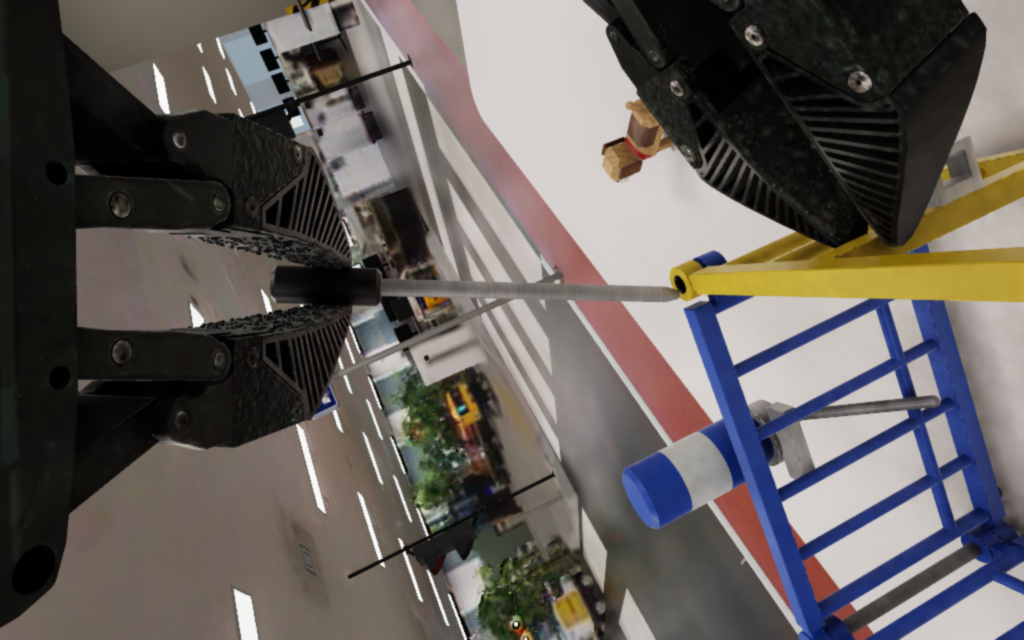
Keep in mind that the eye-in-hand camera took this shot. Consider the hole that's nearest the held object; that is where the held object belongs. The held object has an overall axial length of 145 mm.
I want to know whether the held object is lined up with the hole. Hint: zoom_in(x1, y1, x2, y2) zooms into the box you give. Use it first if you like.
zoom_in(610, 260, 740, 390)
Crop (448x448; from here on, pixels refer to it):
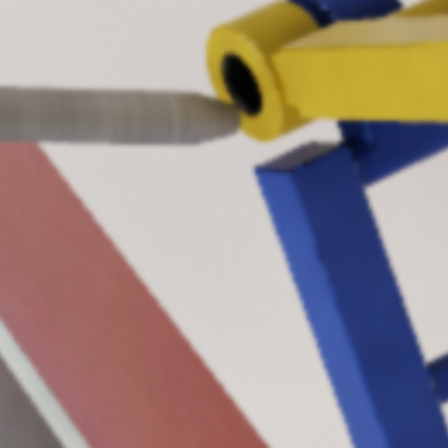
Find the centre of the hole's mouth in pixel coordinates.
[241, 85]
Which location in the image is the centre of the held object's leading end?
[234, 119]
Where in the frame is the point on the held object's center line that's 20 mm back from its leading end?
[62, 115]
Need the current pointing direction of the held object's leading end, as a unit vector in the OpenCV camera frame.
[0.98, 0.01, 0.20]
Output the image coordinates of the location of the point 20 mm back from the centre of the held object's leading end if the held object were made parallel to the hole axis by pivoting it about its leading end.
[77, 191]
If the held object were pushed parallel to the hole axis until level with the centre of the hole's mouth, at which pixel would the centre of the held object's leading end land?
[251, 112]
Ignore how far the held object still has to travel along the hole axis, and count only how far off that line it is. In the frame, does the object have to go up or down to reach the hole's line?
It has to go up in the frame.
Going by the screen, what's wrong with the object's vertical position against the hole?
It's low
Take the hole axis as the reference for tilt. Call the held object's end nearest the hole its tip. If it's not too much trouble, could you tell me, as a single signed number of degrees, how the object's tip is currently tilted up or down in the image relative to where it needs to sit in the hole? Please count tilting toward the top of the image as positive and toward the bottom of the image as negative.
-24°
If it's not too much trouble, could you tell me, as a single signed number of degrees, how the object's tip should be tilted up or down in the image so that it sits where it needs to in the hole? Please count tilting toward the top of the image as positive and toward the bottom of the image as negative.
+24°
